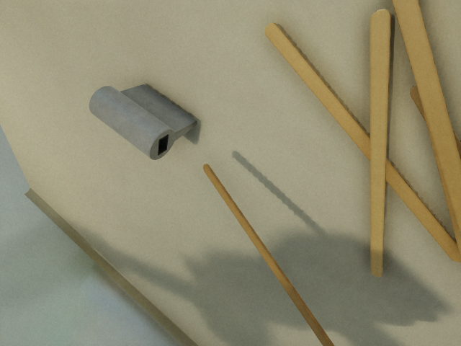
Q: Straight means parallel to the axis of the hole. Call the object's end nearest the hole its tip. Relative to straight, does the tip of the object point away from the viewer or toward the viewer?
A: away

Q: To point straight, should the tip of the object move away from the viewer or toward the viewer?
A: toward

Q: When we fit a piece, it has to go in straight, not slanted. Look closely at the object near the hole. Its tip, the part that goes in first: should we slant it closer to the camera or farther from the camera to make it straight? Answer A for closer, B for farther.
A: A

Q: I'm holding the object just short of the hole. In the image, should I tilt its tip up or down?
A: Down

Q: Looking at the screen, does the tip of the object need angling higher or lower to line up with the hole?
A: Lower

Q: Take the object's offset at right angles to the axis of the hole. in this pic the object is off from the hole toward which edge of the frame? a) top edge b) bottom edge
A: a
